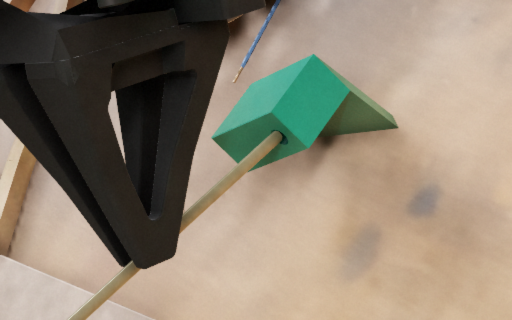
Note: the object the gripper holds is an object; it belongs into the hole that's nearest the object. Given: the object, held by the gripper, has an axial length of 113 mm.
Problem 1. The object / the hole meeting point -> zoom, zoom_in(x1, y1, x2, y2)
zoom_in(200, 90, 310, 200)
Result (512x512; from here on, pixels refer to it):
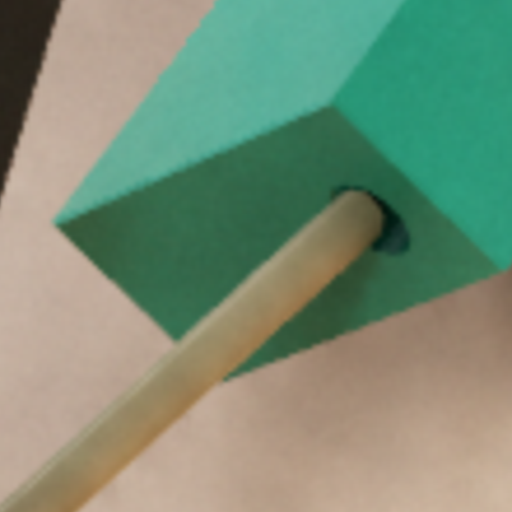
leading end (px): (365, 209)
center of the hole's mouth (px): (369, 220)
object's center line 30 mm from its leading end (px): (112, 440)
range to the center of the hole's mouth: 62.2 cm
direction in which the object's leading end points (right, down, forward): [0.61, -0.56, 0.56]
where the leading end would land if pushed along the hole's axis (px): (369, 205)
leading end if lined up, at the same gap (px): (366, 224)
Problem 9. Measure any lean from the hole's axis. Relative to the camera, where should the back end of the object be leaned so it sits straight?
Away from the camera
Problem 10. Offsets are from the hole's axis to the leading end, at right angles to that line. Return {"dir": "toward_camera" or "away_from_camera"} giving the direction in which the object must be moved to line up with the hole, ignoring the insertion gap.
{"dir": "away_from_camera"}
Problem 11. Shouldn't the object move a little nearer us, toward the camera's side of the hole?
No
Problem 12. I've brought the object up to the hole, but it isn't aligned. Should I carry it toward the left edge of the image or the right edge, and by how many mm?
The right edge, 0.7 mm
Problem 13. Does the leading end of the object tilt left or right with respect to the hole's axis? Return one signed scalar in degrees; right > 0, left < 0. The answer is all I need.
9
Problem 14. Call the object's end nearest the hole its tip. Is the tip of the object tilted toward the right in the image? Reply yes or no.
yes
